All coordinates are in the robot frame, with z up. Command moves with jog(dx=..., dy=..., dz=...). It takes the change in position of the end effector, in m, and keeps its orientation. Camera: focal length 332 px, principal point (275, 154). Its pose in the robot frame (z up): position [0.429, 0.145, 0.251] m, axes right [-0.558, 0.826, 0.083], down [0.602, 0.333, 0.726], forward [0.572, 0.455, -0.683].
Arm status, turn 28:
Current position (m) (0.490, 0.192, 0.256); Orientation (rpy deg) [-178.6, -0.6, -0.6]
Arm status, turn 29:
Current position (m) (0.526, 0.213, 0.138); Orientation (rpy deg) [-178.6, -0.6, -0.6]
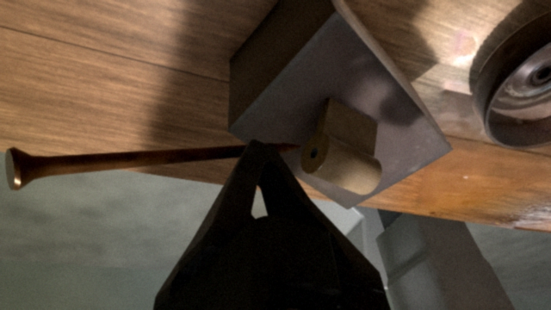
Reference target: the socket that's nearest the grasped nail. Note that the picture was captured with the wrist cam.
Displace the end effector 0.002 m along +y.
jog(dx=0.000, dy=0.002, dz=0.000)

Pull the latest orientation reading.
[-178.6, -0.6, -0.6]

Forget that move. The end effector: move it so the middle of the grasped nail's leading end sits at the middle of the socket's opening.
jog(dx=0.002, dy=0.012, dz=-0.002)
